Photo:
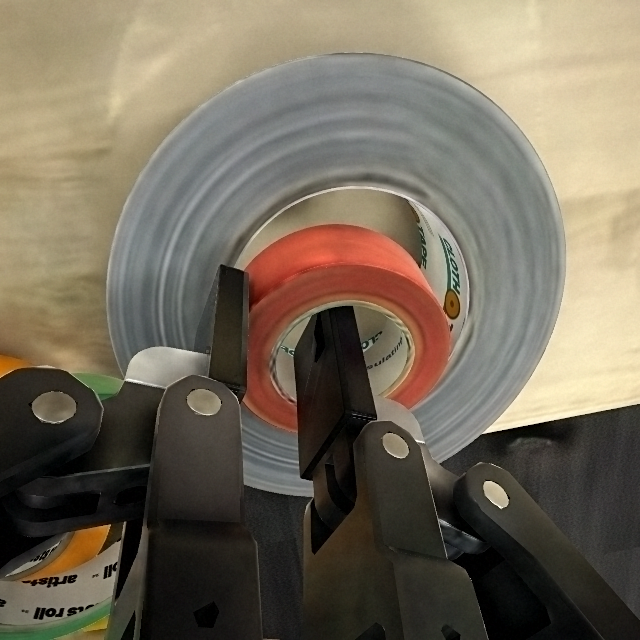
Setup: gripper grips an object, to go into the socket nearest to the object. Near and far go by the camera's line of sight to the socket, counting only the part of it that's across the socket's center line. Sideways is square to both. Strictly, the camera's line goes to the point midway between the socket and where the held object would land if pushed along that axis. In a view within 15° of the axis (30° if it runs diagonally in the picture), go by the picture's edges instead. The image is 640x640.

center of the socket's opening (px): x=349, y=316
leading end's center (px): x=329, y=317
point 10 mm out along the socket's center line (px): x=356, y=329
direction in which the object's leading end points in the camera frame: [-0.12, -0.58, 0.81]
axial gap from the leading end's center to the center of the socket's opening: 1.5 cm
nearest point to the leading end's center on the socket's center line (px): x=360, y=336
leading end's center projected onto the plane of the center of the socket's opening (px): x=321, y=297
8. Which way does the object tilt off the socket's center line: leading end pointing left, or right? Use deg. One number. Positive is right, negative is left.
6
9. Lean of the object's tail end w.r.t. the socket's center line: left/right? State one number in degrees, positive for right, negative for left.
-6
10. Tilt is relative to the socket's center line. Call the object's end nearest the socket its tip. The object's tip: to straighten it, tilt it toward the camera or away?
Away, by 11°.
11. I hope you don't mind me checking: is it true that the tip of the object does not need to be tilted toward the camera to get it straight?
Yes
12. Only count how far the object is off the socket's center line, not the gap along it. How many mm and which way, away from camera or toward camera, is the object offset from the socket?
9 mm toward the camera.
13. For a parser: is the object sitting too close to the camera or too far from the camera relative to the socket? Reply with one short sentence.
It is too close to the camera.
